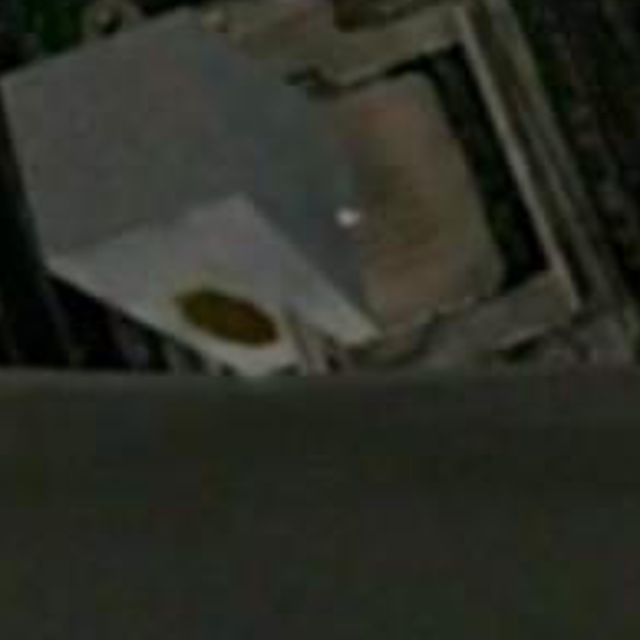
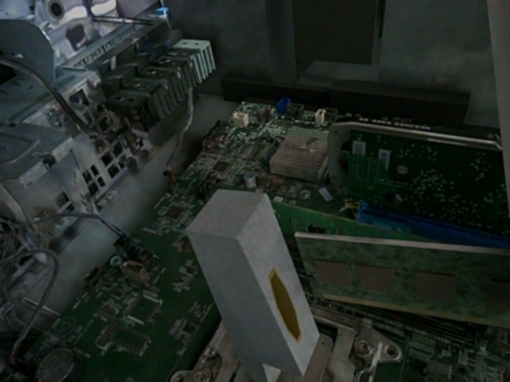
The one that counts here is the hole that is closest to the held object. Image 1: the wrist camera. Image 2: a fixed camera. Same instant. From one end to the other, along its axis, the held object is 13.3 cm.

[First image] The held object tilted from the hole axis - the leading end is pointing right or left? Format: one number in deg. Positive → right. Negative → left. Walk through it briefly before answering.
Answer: Leading end at (310, 326)
10 mm back along its center line: (351, 413)
If it were straight, that would be at (342, 417)
The difference has a component of 9.7 px right
At about 9.9 px/mm, that's 9.7 / 9.9 = 1.0 mm
Its rear end leans asin(1.0 / 10) = 6° that way, so its leading end points left
Answer: -6

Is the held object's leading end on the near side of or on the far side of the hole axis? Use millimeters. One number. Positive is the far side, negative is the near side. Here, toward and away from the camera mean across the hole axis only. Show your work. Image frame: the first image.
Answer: The first image: leading end at (310, 326), hole at (233, 321)
The second image: leading end at (305, 266), hole at (286, 309)
Let g be the gap along the axis, d the offset away from the first image's camera, and s the offset to the right in the first image
s ≈ 7.7 mm
In the first image it looks 2.9 mm out along the axis: 0.97 g + 0.22 d - 0.01 s = 2.9
In the second image it looks -14.6 mm across the axis (down is positive): 0.61 d - 0.79 s = -14.6
Solving: g = 6.2 mm, d = -14.0 mm
Answer: -14.0

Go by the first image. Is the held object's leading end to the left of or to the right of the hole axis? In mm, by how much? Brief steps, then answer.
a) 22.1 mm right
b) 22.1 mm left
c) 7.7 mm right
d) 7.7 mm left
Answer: Leading end at (310, 326), hole at (233, 321)
Gap along the axis ≈ 6.2 mm
Pushed straight in, it lands at (292, 271)
Its miss has a component of 71.1 px right
Scale that way ≈ 9.22 px/mm
Offset = 71.1 / 9.22 = 7.7 mm
Answer: c
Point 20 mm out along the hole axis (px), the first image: (289, 488)
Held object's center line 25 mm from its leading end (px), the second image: (384, 276)
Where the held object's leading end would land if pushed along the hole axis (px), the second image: (289, 263)

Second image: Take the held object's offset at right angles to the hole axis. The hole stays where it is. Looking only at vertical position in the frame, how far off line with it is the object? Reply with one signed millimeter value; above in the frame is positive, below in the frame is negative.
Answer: +14.9 mm

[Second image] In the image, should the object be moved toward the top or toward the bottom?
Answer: Bottom
